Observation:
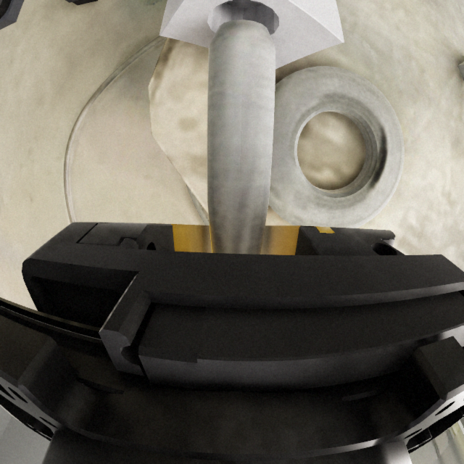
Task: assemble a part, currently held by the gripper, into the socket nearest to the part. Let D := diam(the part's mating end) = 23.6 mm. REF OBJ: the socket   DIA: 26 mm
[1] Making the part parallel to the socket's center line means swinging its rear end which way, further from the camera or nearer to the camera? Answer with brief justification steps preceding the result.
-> If it were straight, the part would be seen about 50° from end-on
It's seen about 65° from end-on
Its rear end leans 65 - 50 = 15° further from the camera, so its leading end points nearer to the camera
Answer: nearer
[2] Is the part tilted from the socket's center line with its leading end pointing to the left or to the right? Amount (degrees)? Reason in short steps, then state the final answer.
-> Leading end at [242, 29]
50 mm back along its center line: [239, 157]
If it were straight, that would be at [237, 156]
The difference has a component of 2.1 px to the right
At about 2.95 px/mm, that's 2.1 / 2.95 = 0.7 mm
Its rear end leans asin(0.7 / 50) = 1° that way, so its leading end points to the left
Answer: left, 1 degree
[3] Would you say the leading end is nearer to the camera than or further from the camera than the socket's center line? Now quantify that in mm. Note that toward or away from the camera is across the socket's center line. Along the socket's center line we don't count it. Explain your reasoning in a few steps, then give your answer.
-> Leading end at [242, 29], socket at [243, 22]
Gap along the axis ≈ 3.9 mm
Pushed straight in, it lands at [242, 22]
Its miss has a component of 0.3 px further from the camera
Scale that way ≈ 1.58 px/mm
Offset = 0.3 / 1.58 = 0.2 mm
Answer: further, 0.2 mm
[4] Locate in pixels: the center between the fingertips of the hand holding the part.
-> [236, 240]
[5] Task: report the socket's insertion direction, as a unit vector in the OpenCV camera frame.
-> [0.04, -0.98, -0.17]
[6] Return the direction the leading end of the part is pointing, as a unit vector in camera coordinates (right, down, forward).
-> [0.02, -0.91, -0.42]
